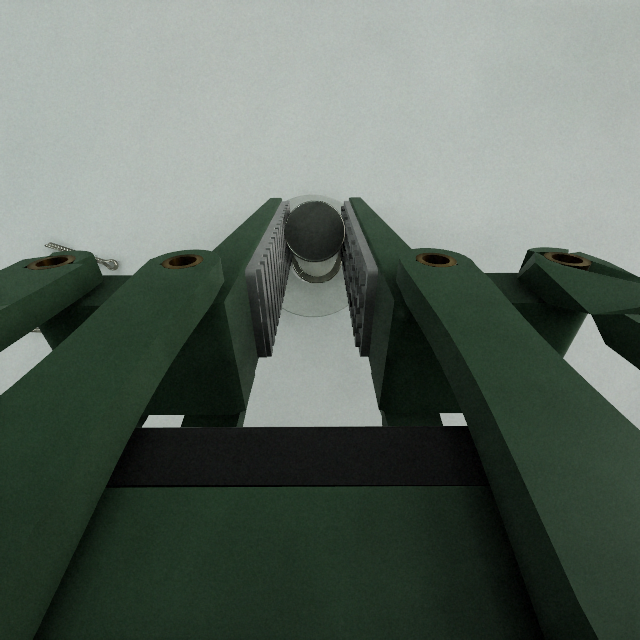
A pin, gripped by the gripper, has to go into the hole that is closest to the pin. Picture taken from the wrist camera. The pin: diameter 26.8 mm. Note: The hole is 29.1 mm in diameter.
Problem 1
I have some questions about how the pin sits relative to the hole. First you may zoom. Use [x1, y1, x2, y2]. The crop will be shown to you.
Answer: [260, 220, 380, 340]
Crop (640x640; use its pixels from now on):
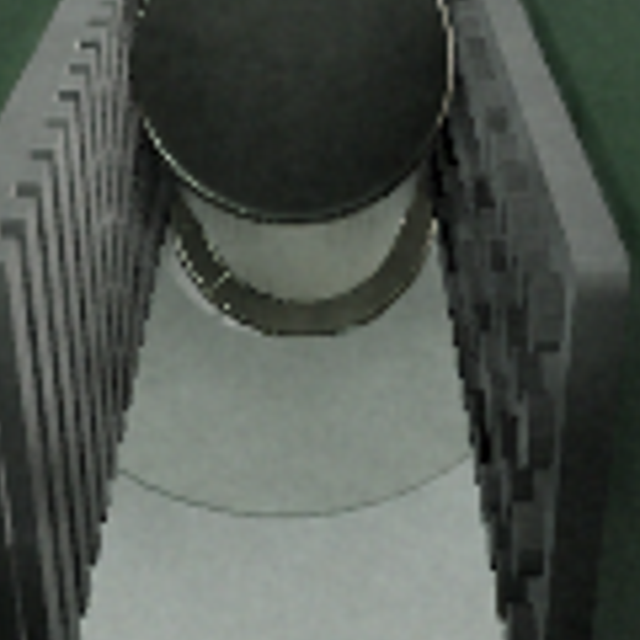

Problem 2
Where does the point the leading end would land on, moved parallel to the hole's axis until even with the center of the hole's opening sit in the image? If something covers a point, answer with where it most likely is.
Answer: x=302, y=205

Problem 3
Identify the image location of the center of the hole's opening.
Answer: x=282, y=205

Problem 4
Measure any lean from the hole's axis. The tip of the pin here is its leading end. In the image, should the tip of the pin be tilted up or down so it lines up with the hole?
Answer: up

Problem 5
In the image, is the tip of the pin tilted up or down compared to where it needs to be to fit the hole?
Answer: down

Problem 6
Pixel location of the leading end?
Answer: x=303, y=206

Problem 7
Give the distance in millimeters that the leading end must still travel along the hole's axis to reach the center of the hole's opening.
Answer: Can't tell exactly when looking along the axis: roughly 15 to 34 mm. A look from the side would help.

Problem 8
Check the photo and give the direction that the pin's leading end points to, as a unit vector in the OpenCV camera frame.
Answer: [0.00, -0.07, 1.00]

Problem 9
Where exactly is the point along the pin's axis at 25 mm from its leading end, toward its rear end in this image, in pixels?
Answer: x=300, y=167

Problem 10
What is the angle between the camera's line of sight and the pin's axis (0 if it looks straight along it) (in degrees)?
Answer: 7.5

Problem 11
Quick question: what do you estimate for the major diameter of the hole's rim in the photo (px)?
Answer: 267

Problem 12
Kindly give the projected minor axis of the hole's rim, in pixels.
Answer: 260

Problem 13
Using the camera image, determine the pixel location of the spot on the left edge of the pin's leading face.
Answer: x=169, y=206

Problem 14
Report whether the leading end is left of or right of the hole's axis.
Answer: Right

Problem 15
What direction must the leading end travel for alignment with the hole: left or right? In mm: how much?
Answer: 2.2 mm left

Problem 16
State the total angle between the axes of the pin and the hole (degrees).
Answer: 7.9
